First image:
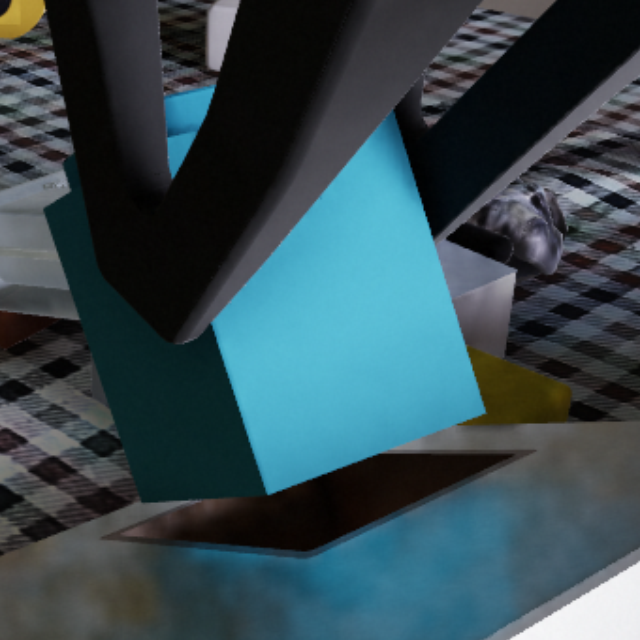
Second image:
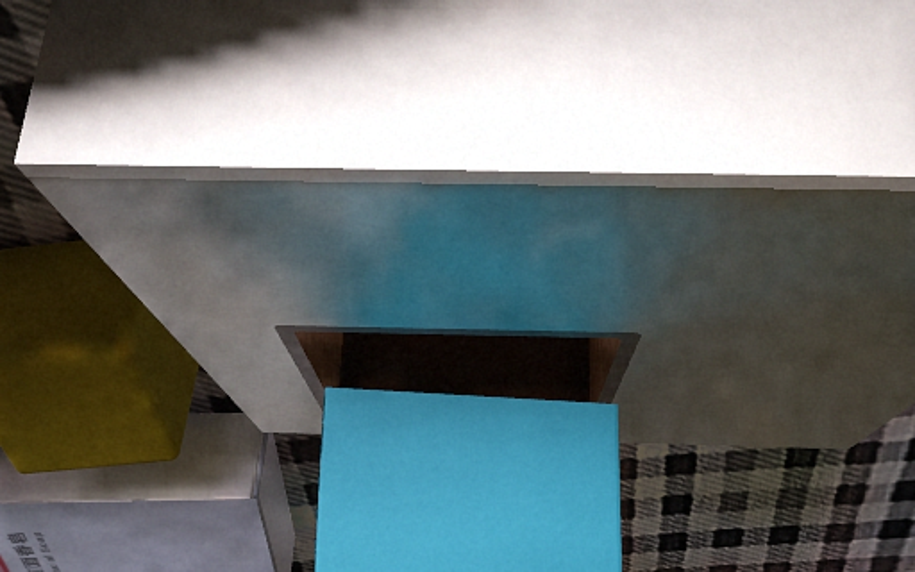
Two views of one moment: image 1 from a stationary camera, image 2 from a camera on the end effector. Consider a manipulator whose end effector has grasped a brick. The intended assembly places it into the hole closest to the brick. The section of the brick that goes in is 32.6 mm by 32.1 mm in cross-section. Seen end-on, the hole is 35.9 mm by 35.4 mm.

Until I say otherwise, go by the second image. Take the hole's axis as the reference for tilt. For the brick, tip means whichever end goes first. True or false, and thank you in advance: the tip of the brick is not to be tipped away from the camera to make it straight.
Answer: False
